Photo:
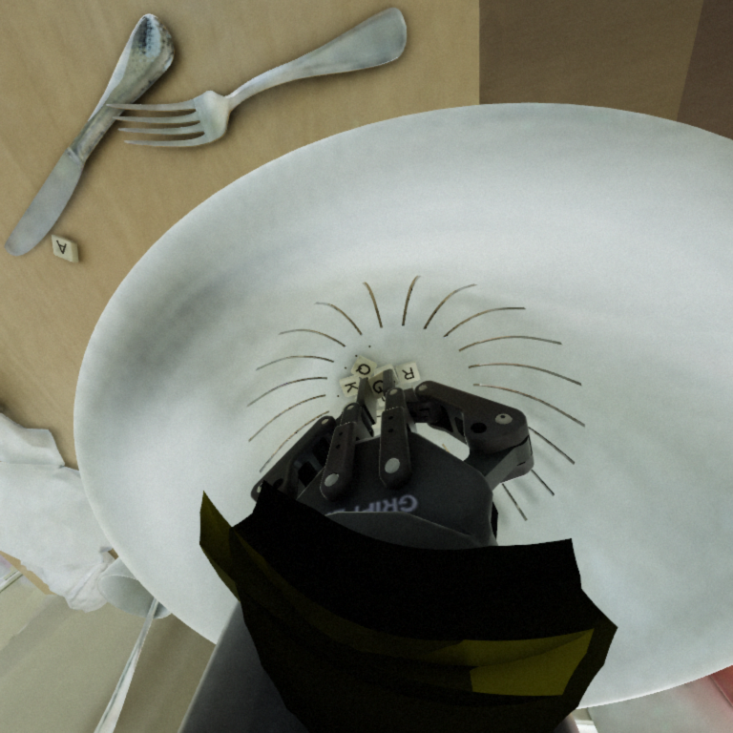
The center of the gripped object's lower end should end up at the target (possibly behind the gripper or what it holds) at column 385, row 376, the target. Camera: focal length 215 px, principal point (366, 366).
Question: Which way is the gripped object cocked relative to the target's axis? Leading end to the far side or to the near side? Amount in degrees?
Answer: Hard to tell from this view: somewhere between 9.0° to the near side and 21.0° to the far side. I'd look again from closer, or from another side.
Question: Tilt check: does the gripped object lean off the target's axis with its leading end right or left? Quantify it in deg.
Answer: Unclear from this view: somewhere between 7.0° left and 24.0° right. A closer look or another angle would help.
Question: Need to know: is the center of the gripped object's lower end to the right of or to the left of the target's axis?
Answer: Left
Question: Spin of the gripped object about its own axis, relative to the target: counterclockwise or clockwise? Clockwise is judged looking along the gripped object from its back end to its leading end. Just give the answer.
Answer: Counterclockwise
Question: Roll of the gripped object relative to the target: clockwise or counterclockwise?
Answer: Counterclockwise
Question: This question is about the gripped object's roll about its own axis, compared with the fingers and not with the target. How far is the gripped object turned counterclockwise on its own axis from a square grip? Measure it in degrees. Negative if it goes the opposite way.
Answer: +10.2
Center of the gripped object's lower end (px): (380, 384)
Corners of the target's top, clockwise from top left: (372, 371), (391, 364), (399, 382), (380, 388)
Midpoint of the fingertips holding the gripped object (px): (379, 383)
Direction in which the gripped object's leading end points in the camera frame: [0.13, -0.22, 0.97]
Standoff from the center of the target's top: 20.0 mm
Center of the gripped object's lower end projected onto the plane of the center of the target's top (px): (380, 375)
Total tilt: 7.7°
